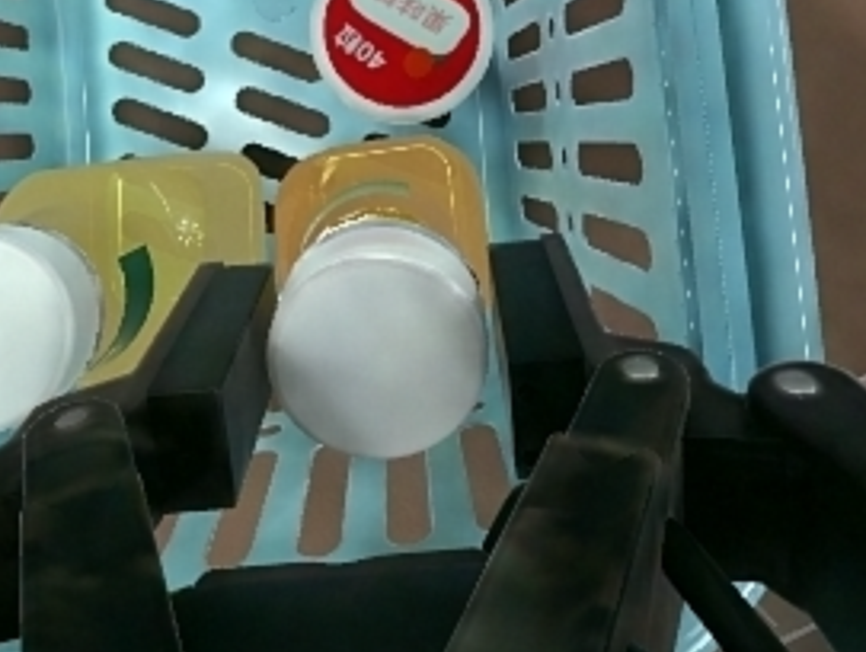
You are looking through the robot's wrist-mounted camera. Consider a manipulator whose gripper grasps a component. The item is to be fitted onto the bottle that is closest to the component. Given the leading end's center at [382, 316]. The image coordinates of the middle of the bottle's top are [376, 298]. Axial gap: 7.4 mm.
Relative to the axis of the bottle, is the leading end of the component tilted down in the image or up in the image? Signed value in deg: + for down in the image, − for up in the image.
-13.7

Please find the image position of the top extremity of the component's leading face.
[381, 218]

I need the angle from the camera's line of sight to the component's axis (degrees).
26.1 degrees

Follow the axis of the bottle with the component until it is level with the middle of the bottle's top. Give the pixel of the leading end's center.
[383, 308]

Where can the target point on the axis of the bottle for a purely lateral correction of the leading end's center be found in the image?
[375, 306]
